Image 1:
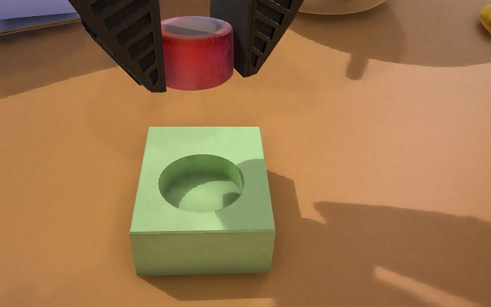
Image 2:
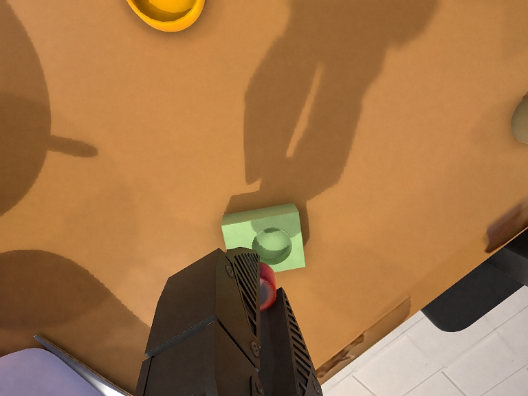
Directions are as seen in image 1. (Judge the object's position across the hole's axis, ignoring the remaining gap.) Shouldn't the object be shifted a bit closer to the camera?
Yes
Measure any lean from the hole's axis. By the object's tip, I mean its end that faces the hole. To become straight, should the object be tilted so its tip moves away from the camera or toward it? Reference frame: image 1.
It should be tilted so its tip moves away from the camera.
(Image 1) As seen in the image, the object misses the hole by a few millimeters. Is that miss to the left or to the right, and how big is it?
To the left, 1.6 mm
